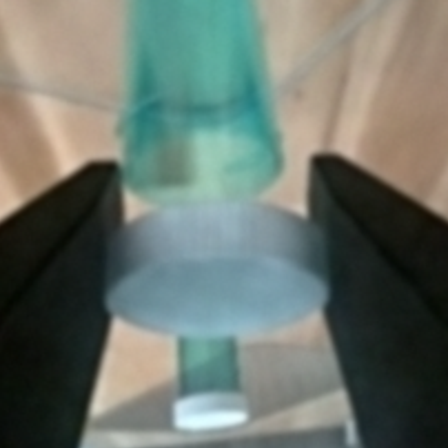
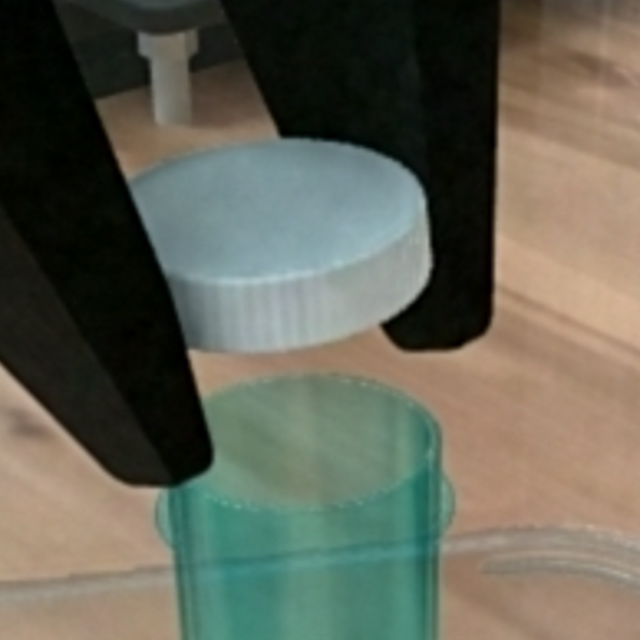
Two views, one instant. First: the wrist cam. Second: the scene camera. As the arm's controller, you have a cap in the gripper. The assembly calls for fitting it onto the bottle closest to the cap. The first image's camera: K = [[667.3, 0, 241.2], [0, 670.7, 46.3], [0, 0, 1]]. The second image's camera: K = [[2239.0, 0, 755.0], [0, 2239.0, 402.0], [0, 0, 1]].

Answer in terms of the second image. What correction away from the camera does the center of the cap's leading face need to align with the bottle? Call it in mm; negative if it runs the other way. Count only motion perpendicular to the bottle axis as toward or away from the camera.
-4
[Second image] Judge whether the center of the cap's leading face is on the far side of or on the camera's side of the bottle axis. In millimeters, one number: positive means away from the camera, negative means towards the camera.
4
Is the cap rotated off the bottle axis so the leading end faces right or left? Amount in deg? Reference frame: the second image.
4° right
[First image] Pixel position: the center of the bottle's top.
(203, 174)
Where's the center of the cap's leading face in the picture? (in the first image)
(217, 248)
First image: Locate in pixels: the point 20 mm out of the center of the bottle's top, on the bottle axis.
(214, 321)
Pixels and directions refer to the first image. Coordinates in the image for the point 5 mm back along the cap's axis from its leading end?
(217, 289)
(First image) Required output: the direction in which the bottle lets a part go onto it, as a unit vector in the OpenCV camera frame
[-0.10, -0.77, 0.62]
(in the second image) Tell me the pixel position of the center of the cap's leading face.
(269, 276)
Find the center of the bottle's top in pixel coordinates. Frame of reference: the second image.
(304, 437)
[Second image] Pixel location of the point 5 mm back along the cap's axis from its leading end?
(262, 221)
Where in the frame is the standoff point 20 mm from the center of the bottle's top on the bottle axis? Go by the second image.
(295, 220)
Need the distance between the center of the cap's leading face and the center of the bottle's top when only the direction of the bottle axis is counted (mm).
13
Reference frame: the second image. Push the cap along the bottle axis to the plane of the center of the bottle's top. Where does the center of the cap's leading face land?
(275, 412)
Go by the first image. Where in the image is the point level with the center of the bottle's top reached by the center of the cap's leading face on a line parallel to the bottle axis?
(209, 156)
